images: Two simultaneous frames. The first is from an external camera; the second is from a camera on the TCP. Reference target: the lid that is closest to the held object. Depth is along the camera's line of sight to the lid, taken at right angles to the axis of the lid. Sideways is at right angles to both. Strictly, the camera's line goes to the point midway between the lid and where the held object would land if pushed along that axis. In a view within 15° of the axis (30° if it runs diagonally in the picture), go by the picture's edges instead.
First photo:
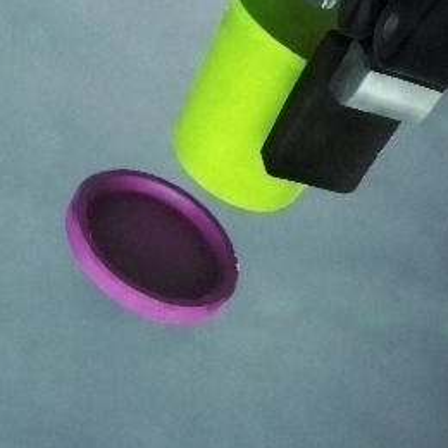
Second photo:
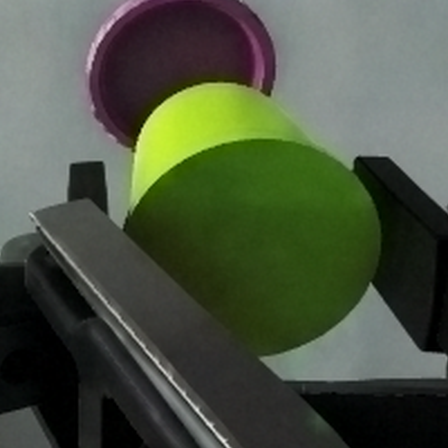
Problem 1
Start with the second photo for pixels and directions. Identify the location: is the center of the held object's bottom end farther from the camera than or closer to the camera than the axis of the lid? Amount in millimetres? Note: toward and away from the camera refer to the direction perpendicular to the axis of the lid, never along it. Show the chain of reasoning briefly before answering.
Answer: The second photo: leading end at (214, 151), lid at (180, 76)
The first photo: leading end at (233, 162), lid at (157, 234)
Let g be the gap along the axis, d the offset away from the second photo's camera, and s the offset to the right in the second photo
s ≈ 0.9 mm
In the second photo it looks 19.6 mm out along the axis: 0.34 g + 0.94 d - 0.01 s = 19.6
In the first photo it looks 26.1 mm out along the axis: 0.79 g + 0.44 d + 0.43 s = 26.1
Solving: g = 26.2 mm, d = 11.4 mm
Final answer: farther, 11.4 mm
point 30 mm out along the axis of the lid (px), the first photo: (205, 152)
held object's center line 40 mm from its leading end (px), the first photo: (306, 38)
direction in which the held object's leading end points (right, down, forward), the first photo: [-0.38, 0.76, 0.53]
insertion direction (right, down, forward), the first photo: [-0.40, 0.74, 0.54]
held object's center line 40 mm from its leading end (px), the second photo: (253, 233)
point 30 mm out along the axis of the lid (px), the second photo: (196, 117)
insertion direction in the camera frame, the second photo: [-0.02, -0.30, 0.95]
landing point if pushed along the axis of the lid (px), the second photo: (198, 112)
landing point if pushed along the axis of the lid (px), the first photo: (190, 231)
